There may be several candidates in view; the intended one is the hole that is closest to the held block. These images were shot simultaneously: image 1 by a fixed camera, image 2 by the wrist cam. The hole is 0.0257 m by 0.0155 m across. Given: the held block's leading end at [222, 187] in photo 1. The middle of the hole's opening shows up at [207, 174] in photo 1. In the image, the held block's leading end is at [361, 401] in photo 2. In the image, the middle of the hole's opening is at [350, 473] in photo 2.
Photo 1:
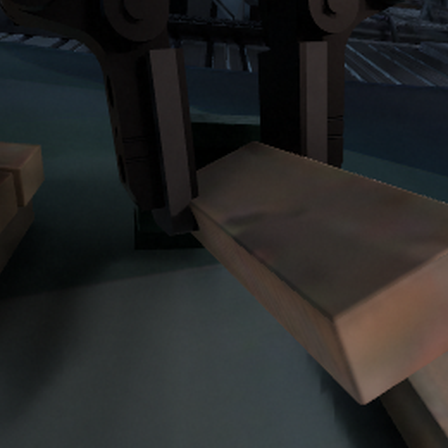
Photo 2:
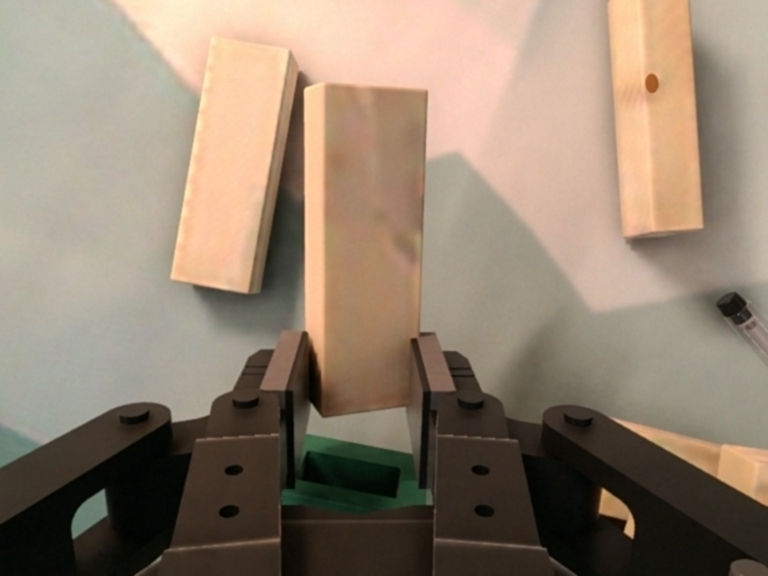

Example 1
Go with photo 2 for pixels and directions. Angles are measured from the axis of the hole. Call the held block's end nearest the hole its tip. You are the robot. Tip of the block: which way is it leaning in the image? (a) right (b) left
a
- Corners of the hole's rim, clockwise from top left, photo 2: [307, 450], [401, 468], [397, 499], [295, 479]

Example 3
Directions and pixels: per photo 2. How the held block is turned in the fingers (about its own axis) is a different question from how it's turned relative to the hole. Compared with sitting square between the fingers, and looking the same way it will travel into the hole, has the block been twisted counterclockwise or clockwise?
counterclockwise
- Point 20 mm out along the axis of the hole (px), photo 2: [362, 401]
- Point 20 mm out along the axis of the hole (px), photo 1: [221, 188]
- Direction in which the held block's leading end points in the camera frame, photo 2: [-0.02, 0.98, 0.21]
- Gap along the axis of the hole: 20.1 mm

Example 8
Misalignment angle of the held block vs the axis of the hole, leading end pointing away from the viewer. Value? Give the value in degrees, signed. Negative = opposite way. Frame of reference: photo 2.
0
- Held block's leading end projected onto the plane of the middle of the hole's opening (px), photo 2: [348, 473]
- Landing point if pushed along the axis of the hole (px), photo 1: [208, 173]
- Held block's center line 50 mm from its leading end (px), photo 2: [363, 200]
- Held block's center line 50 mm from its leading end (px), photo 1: [324, 251]

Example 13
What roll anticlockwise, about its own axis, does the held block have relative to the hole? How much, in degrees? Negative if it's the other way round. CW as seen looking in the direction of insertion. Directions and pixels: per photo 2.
27
